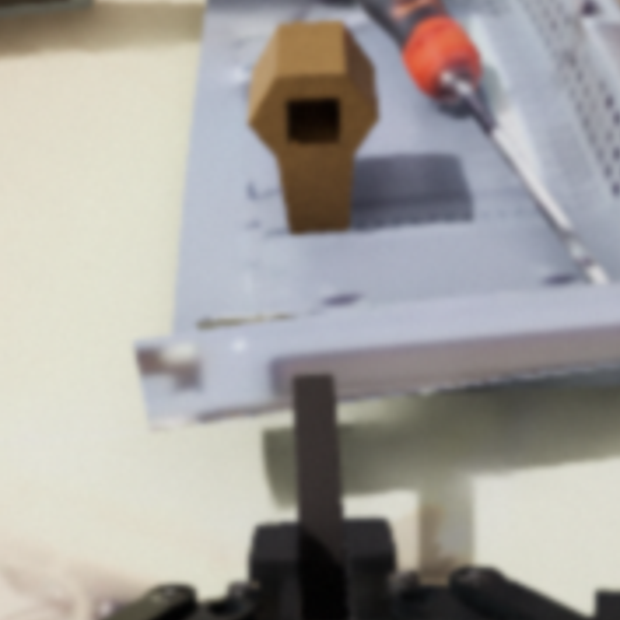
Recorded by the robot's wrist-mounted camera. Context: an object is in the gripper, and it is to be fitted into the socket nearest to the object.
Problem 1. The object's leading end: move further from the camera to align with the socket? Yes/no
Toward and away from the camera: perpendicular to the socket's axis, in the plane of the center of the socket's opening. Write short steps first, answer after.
Leading end at (314, 385), socket at (313, 122)
Gap along the axis ≈ 81.0 mm
Pushed straight in, it lands at (312, 135)
Its miss has a component of 13.1 px further from the camera
Scale that way ≈ 3.24 px/mm
Offset = 13.1 / 3.24 = 4.0 mm
=> no

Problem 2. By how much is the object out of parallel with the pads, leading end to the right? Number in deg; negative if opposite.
1

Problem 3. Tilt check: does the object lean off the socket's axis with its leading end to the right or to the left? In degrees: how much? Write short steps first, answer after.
Leading end at (314, 385)
30 mm back along its center line: (319, 535)
If it were straight, that would be at (316, 524)
The difference has a component of 3.8 px to the right
At about 5.84 px/mm, that's 3.8 / 5.84 = 0.7 mm
Its tail end leans asin(0.7 / 30) = 1° that way, so its leading end points to the left
=> 1° left

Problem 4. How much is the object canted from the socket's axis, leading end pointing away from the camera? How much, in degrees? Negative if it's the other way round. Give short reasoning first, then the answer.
If it were straight, the object would be seen about 51° from end-on
It's seen about 60° from end-on
Its tail end leans 60 - 51 = 9° further from the camera, so its leading end points nearer to the camera
=> -9

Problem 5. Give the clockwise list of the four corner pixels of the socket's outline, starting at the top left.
(285, 100), (339, 97), (340, 143), (288, 145)

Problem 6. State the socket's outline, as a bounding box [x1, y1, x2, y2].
[285, 97, 340, 145]

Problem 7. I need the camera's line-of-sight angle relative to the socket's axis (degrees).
34

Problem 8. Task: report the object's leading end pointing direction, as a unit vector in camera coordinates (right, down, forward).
[-0.05, -0.87, 0.50]
